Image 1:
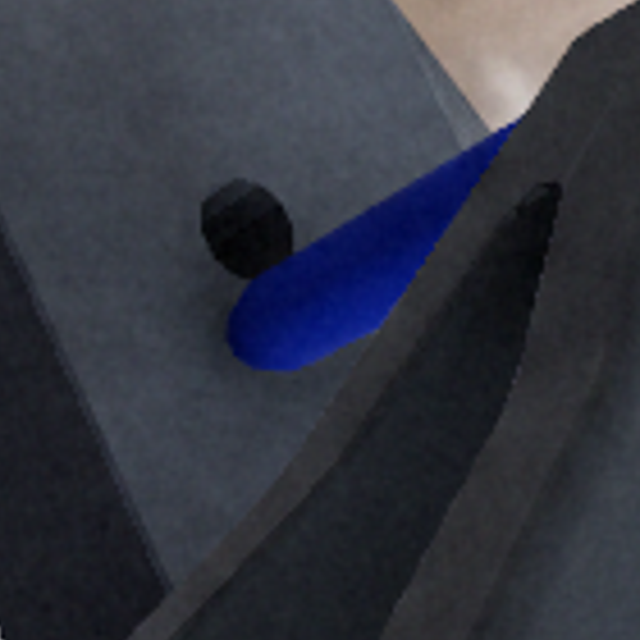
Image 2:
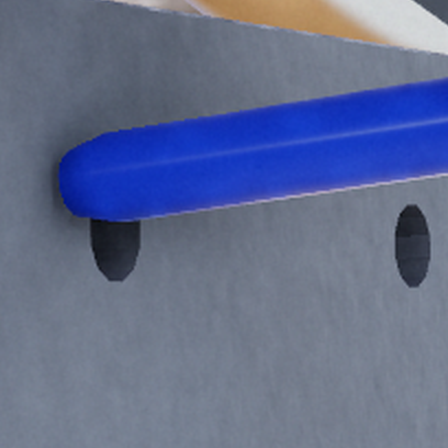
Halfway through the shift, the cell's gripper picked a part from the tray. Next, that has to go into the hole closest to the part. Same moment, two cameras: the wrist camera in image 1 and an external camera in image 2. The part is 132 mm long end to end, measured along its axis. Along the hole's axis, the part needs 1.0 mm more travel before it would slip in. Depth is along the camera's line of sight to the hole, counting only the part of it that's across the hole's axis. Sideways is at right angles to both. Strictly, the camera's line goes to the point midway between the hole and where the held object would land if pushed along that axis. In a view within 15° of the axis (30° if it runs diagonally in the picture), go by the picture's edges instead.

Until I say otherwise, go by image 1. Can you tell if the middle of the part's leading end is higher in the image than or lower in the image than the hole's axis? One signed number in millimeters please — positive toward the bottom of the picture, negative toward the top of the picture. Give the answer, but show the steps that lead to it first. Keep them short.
Leading end at (259, 334), hole at (247, 229)
Gap along the axis ≈ 1.0 mm
Pushed straight in, it lands at (252, 337)
Its miss has a component of 94.1 px toward the bottom of the picture
Scale that way ≈ 12.54 px/mm
Offset = 94.1 / 12.54 = 7.5 mm
=> 7.5
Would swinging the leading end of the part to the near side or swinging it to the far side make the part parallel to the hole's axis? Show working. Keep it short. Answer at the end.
If it were straight, the part would be seen about 37° from end-on
It's seen about 31° from end-on
Its back end leans 37 - 31 = 6° to the near side, so its leading end points to the far side
=> near side
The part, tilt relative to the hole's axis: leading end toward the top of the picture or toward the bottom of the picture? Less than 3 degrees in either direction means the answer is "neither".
neither
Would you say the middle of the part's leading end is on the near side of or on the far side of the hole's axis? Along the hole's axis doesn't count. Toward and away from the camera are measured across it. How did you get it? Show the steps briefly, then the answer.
Image 1: leading end at (259, 334), hole at (247, 229)
Image 2: leading end at (77, 183), hole at (115, 233)
Let g be the gap along the axis, d the offset away from image 1's camera, and s the offset downward in image 1
s ≈ 7.5 mm
In image 1 it looks -3.8 mm out along the axis: 0.61 g + 0.79 d - 0.02 s = -3.8
In image 2 it looks -3.3 mm out along the axis: 0.86 g + 0.06 d - 0.51 s = -3.3
Solving: g = 1.0 mm, d = -5.4 mm
=> near side
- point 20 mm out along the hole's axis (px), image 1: (384, 138)
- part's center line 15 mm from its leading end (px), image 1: (350, 282)
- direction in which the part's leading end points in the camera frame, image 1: [-0.42, 0.33, 0.84]
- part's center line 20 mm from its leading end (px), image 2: (275, 152)
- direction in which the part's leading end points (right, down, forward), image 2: [-0.84, 0.16, 0.52]
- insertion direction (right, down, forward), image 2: [-0.86, 0.06, 0.51]
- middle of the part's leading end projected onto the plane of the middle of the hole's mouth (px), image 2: (67, 183)
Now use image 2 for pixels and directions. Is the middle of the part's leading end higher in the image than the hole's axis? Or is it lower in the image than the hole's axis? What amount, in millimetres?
4.5 mm higher
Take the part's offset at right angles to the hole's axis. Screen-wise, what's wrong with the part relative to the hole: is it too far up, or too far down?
It's too far up on the screen.
